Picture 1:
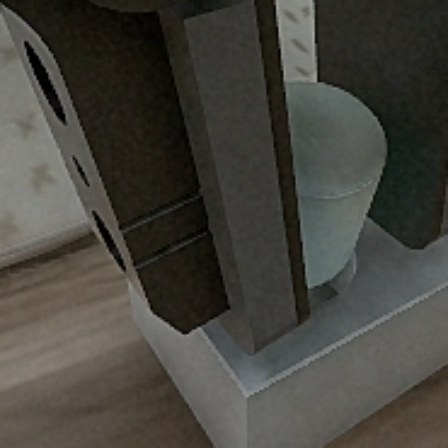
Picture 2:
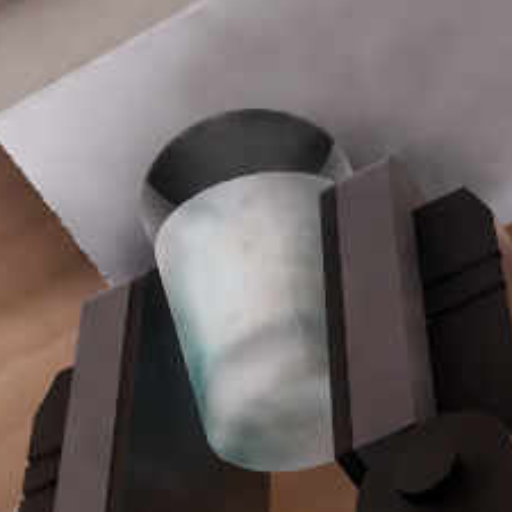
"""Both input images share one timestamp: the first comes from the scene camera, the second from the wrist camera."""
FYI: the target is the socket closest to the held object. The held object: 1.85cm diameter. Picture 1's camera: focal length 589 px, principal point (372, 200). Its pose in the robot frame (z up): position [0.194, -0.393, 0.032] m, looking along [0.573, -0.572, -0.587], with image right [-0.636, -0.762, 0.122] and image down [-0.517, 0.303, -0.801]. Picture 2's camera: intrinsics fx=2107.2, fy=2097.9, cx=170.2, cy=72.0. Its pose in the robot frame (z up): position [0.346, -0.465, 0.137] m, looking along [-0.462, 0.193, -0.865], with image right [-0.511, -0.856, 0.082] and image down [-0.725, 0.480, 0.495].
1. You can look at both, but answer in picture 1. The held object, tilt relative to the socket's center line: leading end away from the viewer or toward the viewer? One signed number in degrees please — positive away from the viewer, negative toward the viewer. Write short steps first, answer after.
If it were straight, the held object would be seen about 51° from end-on
It's seen about 31° from end-on
Its rear end leans 51 - 31 = 20° toward the viewer, so its leading end points away from the viewer
Answer: 20
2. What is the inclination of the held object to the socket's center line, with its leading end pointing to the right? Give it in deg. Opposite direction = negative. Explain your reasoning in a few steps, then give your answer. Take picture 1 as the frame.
Leading end at (288, 226)
10 mm back along its center line: (300, 184)
If it were straight, that would be at (291, 163)
The difference has a component of 10.1 px to the right
At about 8.26 px/mm, that's 10.1 / 8.26 = 1.2 mm
Its rear end leans asin(1.2 / 10) = 7° that way, so its leading end points to the left
Answer: -7
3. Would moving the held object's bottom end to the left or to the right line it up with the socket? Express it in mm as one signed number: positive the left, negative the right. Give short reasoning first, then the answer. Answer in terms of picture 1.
Leading end at (288, 226), socket at (286, 256)
Gap along the axis ≈ 5.5 mm
Pushed straight in, it lands at (287, 256)
Its miss has a component of 0.9 px to the right
Scale that way ≈ 7.25 px/mm
Offset = 0.9 / 7.25 = 0.1 mm
Answer: 0.1
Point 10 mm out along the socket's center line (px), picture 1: (288, 199)
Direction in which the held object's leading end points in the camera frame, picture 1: [-0.26, 0.53, 0.81]
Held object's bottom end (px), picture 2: (256, 234)
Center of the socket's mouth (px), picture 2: (248, 201)
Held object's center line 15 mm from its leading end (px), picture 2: (291, 376)
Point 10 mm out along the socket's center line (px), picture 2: (261, 263)
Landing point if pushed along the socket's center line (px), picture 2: (249, 200)
